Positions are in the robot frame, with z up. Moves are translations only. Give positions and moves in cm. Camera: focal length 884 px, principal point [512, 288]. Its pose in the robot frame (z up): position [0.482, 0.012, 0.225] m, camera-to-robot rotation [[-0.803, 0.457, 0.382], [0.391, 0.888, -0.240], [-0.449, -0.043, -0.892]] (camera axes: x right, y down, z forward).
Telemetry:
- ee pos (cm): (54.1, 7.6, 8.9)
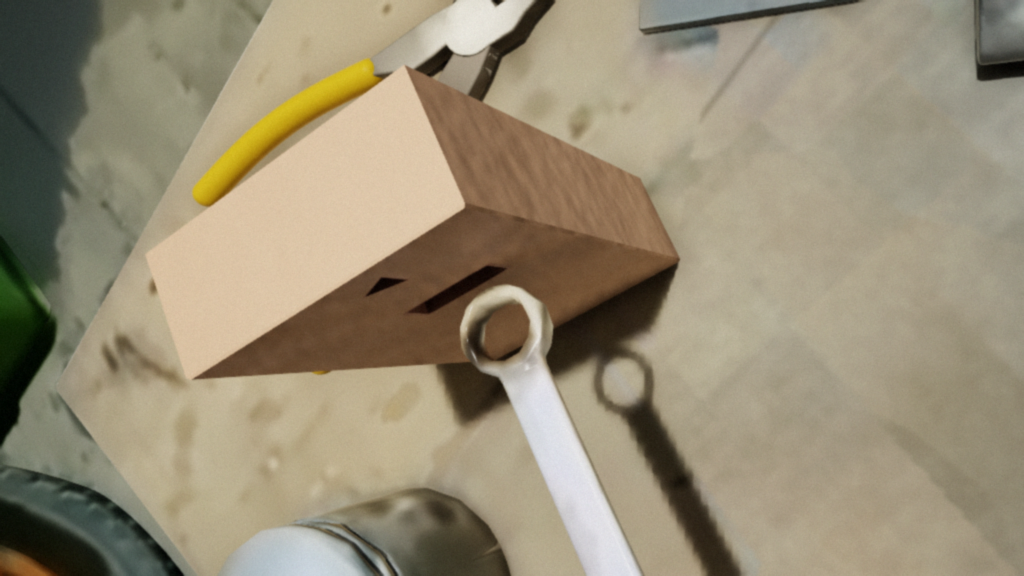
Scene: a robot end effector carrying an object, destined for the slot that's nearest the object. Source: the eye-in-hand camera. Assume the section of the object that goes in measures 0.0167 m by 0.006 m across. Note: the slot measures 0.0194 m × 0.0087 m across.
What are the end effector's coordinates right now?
(54.1, 7.6, 8.9)

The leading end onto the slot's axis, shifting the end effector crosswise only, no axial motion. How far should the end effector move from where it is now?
(0.6, 0.0, 0.0)
